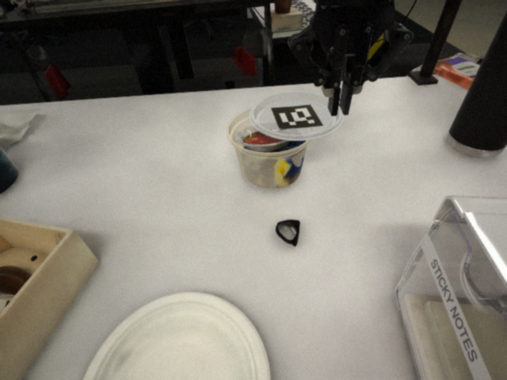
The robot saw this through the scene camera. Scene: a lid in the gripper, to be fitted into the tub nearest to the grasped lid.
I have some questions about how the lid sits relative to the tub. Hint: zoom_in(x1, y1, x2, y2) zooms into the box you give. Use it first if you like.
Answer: zoom_in(180, 30, 380, 230)
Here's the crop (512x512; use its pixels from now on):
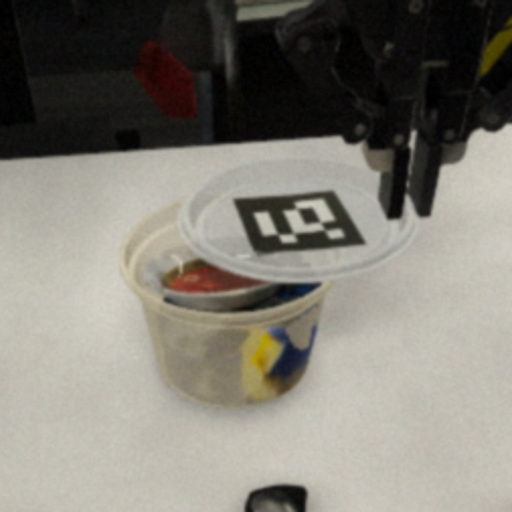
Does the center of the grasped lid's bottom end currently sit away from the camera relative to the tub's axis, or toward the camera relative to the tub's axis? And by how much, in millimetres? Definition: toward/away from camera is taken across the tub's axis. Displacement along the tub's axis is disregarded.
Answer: Away, 13.8 mm
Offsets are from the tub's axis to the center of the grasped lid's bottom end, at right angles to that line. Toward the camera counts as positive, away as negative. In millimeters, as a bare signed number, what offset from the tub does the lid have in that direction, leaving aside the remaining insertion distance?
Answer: -13.8
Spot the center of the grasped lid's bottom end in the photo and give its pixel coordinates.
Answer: [295, 226]
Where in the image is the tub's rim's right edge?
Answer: [340, 246]
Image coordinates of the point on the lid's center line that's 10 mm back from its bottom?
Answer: [296, 208]
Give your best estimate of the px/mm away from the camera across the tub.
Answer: 1.1
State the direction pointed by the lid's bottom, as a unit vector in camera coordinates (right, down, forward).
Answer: [0.06, 0.72, 0.69]
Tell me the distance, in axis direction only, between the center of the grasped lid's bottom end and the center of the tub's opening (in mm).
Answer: 3.5 mm
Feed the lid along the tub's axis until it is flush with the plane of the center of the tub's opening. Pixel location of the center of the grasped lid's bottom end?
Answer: [295, 232]
